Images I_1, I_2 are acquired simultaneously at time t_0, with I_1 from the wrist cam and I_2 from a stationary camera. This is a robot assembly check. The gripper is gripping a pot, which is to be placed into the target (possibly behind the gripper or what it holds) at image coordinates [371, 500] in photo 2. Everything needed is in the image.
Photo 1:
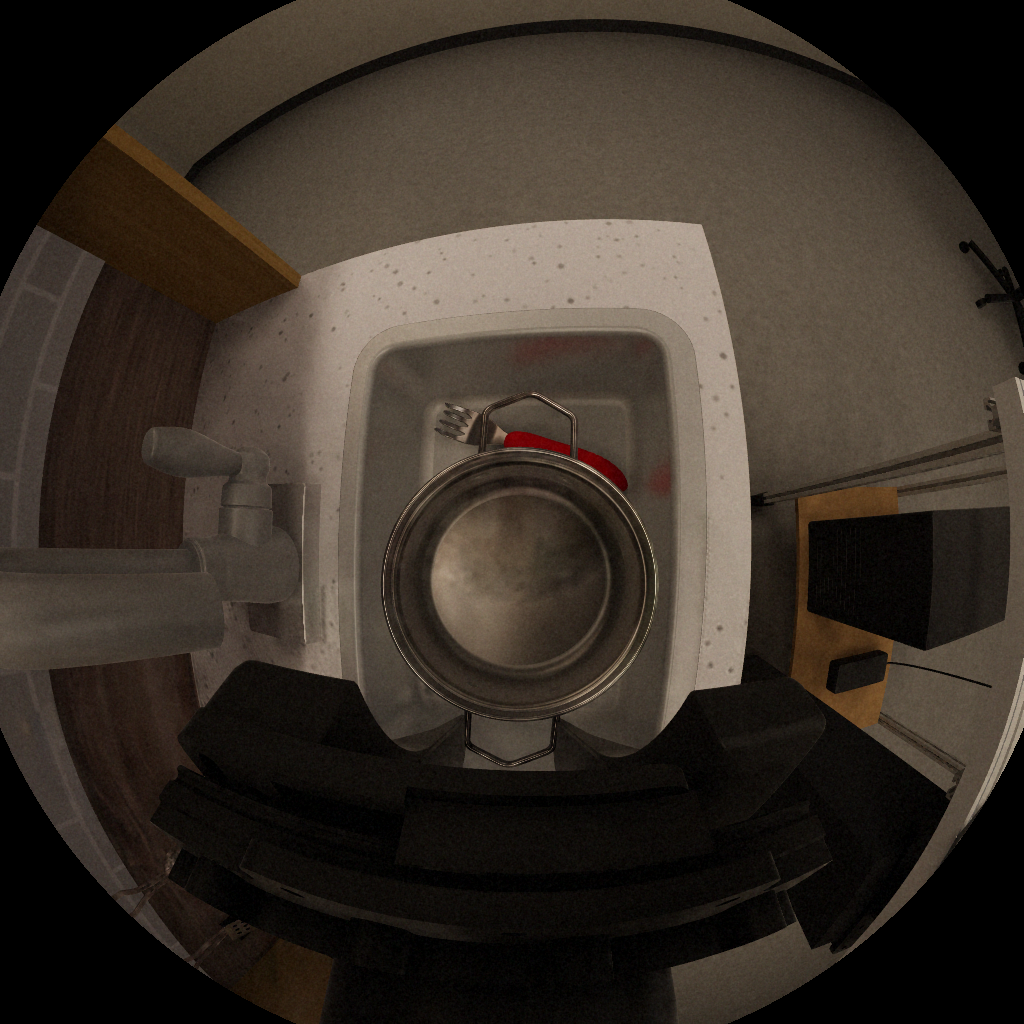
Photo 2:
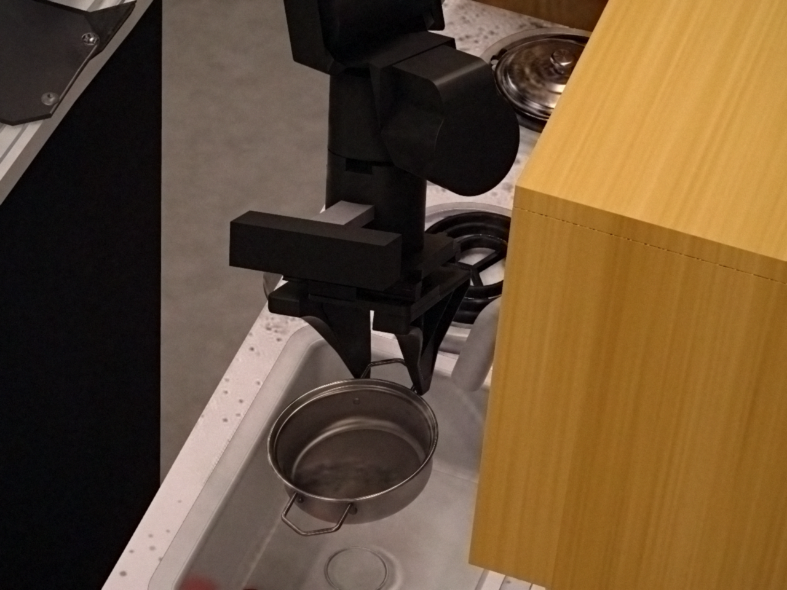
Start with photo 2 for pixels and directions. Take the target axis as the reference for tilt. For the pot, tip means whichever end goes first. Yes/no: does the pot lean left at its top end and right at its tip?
yes
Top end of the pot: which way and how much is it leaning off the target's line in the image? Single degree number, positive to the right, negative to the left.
-10°
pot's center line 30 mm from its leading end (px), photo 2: [352, 438]
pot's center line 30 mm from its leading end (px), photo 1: [520, 589]
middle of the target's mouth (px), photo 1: [502, 567]
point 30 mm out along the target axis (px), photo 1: [485, 573]
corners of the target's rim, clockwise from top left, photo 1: [372, 349], [664, 329], [648, 789], [366, 753]
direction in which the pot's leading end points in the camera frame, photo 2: [0.12, 0.74, 0.66]
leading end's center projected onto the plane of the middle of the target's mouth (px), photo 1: [524, 578]
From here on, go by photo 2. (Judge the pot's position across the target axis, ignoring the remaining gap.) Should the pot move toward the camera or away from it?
toward
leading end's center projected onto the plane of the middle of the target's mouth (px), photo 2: [357, 489]
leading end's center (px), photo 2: [358, 474]
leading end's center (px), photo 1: [519, 581]
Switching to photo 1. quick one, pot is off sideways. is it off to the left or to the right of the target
to the right
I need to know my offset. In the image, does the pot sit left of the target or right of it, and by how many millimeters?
Right of it, 10 mm
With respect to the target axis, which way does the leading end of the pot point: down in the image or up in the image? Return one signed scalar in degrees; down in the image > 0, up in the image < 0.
2
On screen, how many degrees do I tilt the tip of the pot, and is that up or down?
2°, up
